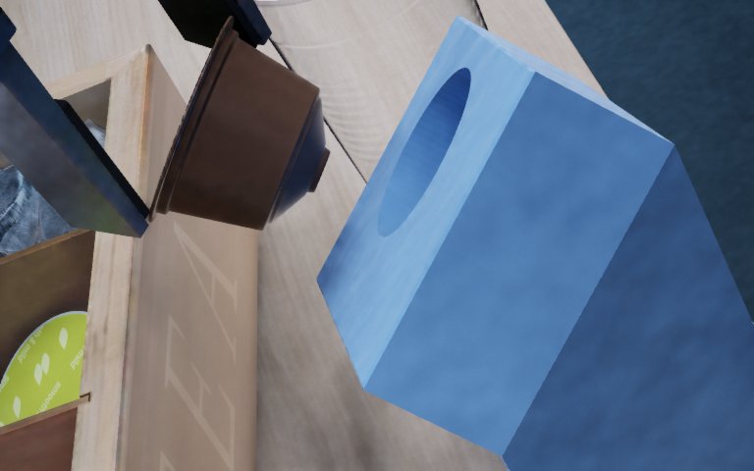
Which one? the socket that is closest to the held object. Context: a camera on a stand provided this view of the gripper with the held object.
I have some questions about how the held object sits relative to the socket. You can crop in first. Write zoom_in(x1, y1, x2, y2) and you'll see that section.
zoom_in(190, 0, 650, 460)
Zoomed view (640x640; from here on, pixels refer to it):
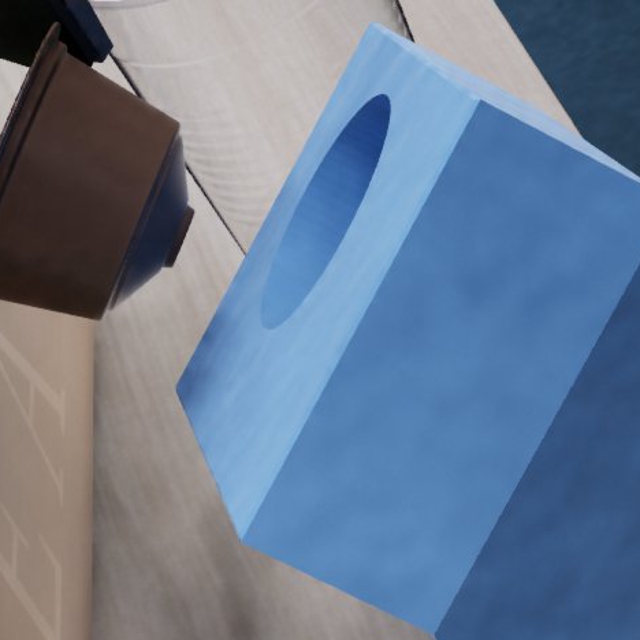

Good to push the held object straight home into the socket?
No. Tilt the held object's tail end 5° up in the image and 10° toward the camera, pivoting on its leading end. Move the held object 15 mm up in the image and 27 mm toward the camera. Then push it straight in.

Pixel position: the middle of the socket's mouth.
(324, 211)

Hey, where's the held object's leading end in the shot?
(184, 239)

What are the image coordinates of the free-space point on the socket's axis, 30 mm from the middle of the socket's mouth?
(168, 132)

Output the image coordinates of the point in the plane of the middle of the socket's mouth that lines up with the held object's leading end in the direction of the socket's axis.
(256, 275)

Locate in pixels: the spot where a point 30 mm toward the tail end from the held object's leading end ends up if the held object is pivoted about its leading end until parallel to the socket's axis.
(32, 163)
